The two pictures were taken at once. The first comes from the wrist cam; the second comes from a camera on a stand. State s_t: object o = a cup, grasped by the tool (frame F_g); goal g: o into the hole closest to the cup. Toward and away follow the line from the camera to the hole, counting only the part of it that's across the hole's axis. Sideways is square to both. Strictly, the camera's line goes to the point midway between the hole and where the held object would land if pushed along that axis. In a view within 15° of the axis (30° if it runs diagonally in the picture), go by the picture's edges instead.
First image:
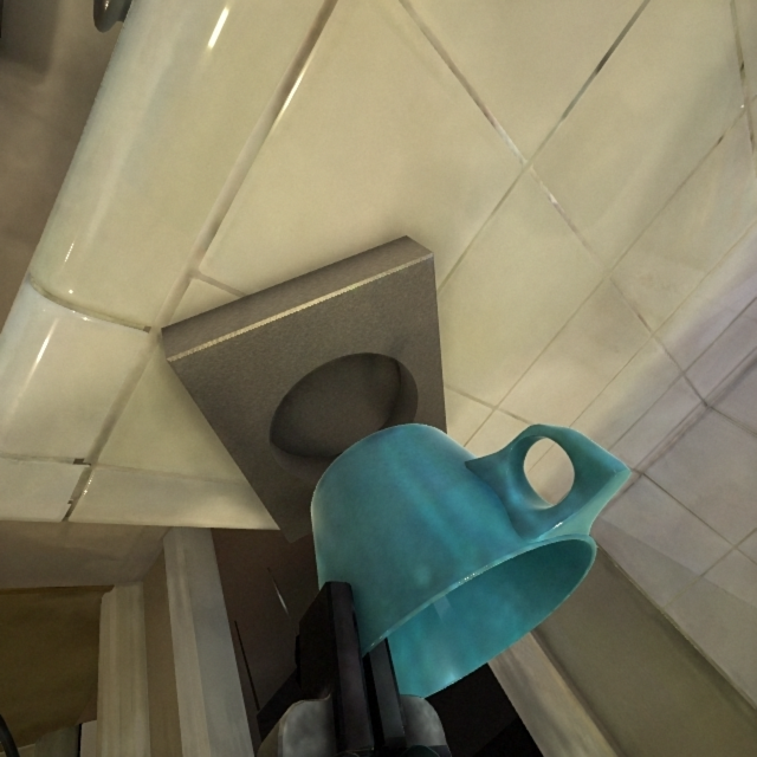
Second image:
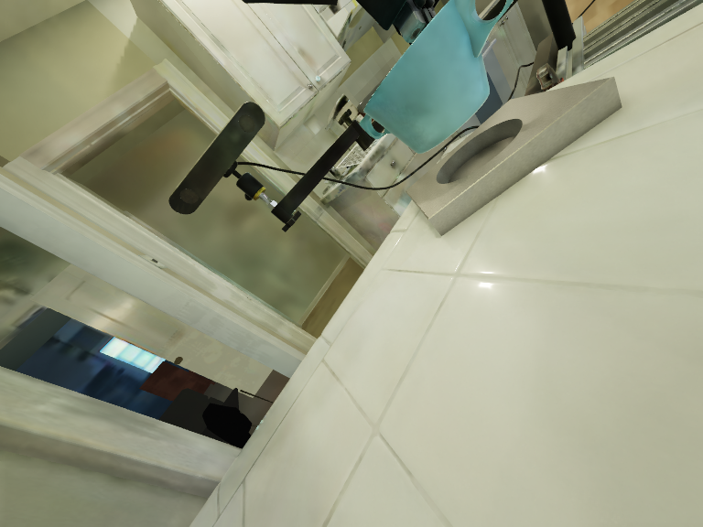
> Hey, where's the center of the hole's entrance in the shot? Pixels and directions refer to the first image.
[350, 422]
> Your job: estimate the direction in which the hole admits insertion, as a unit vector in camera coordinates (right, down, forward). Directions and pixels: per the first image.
[-0.44, -0.56, 0.70]
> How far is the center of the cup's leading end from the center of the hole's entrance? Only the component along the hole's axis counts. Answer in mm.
35.3 mm
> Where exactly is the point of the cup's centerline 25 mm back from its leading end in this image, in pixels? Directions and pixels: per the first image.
[414, 529]
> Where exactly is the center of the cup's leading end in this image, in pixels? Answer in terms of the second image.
[450, 126]
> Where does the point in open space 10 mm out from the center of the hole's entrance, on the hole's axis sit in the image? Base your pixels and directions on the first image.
[358, 436]
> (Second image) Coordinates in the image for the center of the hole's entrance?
[473, 153]
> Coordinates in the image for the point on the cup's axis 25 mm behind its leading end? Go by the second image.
[435, 101]
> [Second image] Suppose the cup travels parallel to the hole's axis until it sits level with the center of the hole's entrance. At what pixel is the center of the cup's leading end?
[469, 157]
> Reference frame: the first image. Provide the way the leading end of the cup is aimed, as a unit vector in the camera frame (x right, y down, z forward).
[-0.42, -0.56, 0.71]
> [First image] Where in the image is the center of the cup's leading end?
[386, 481]
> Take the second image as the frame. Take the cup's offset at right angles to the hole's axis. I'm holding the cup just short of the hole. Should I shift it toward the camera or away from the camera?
I should shift it away from the camera.
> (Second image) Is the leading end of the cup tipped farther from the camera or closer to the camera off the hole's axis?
closer
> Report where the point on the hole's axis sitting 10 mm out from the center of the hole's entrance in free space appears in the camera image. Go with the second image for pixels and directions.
[468, 144]
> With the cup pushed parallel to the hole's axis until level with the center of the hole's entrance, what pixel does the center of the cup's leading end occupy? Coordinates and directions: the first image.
[353, 428]
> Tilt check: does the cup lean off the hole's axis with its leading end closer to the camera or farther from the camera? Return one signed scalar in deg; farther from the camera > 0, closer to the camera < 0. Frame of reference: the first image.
1
